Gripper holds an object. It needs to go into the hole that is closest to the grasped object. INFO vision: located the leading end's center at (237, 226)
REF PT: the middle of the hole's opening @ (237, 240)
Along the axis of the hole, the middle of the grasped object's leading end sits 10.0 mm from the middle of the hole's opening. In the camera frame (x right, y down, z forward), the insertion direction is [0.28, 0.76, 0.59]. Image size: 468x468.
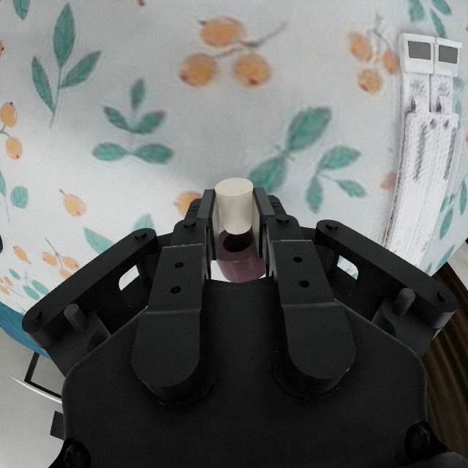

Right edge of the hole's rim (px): (253, 235)
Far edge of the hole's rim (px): (234, 232)
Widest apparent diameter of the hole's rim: 32 px
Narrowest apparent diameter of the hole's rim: 20 px
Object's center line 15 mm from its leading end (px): (235, 204)
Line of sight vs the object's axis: 52°
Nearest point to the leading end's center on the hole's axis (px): (233, 228)
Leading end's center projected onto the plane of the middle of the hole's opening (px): (242, 238)
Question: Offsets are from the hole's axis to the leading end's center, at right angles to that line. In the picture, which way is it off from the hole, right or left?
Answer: right
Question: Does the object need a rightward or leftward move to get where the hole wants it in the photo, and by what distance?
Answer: Leftward, 2.8 mm
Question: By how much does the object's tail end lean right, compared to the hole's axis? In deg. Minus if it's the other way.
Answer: 11
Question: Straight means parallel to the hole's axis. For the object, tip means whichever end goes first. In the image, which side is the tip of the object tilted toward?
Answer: Left
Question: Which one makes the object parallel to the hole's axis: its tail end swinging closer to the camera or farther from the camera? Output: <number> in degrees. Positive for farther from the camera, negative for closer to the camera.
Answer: 4
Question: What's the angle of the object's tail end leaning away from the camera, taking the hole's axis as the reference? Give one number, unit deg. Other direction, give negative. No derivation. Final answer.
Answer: -4
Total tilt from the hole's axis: 11°
